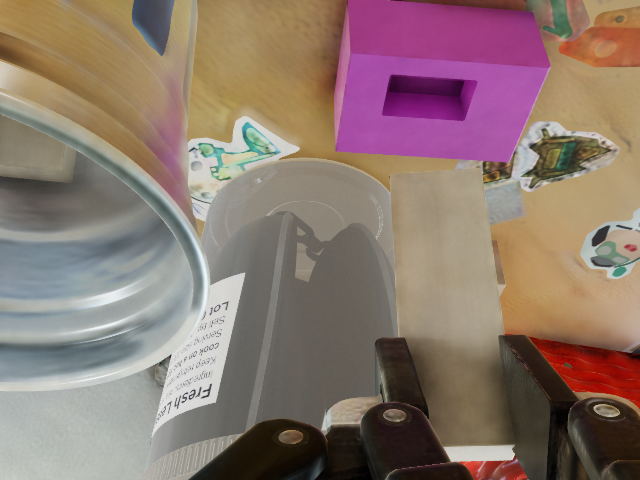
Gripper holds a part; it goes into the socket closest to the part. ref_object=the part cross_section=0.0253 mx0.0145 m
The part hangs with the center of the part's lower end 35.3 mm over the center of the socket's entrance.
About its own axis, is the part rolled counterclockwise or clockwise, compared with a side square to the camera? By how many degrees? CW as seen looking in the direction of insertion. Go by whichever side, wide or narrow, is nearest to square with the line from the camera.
4° clockwise

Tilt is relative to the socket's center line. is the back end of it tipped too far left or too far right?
left

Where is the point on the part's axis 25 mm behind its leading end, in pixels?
(441, 261)

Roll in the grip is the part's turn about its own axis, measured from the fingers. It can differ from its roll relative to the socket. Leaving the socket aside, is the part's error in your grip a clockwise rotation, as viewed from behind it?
No

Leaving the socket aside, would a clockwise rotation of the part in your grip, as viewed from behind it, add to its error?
No

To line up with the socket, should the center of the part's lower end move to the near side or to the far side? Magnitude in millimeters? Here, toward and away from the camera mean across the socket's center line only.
1.5 mm to the near side

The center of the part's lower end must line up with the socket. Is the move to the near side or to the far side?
Near side

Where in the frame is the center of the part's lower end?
(434, 185)

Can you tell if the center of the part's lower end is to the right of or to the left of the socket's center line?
Left

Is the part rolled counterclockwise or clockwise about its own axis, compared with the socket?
Counterclockwise

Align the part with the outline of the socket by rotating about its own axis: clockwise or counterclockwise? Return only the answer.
Clockwise

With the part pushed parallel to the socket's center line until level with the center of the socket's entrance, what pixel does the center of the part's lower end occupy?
(422, 103)

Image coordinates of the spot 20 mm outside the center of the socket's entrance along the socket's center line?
(435, 142)

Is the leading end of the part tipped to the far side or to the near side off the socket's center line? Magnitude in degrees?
7° to the near side

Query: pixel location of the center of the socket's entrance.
(428, 98)

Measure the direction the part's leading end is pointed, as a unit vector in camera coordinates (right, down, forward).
[0.01, -0.86, 0.52]
